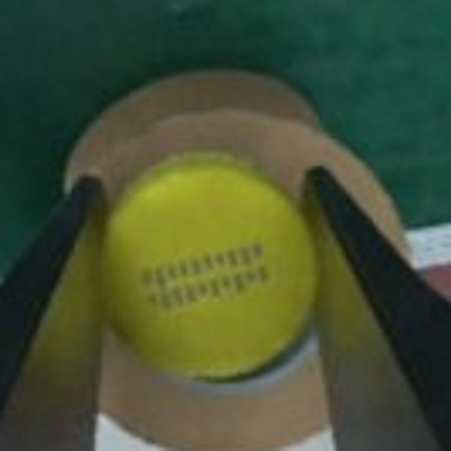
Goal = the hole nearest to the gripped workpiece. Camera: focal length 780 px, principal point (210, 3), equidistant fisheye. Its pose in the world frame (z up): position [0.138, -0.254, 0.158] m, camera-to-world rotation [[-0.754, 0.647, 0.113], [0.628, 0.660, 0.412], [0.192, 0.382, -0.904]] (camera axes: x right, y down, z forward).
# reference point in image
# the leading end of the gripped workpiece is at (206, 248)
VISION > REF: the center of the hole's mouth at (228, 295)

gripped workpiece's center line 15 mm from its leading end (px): (206, 270)
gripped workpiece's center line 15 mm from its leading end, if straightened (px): (208, 270)
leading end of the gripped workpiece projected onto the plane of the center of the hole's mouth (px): (205, 235)
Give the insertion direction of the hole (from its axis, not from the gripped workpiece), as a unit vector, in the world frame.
[0.20, 0.46, -0.87]
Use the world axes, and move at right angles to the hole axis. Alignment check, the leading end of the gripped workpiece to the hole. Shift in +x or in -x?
+x
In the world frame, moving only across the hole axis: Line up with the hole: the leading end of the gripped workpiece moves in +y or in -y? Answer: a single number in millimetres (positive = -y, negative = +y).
-9.5
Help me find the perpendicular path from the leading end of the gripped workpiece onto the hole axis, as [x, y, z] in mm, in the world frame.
[3.9, 9.5, 5.9]
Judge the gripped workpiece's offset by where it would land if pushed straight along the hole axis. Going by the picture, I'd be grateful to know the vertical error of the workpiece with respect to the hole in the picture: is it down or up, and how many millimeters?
Up, 11.1 mm
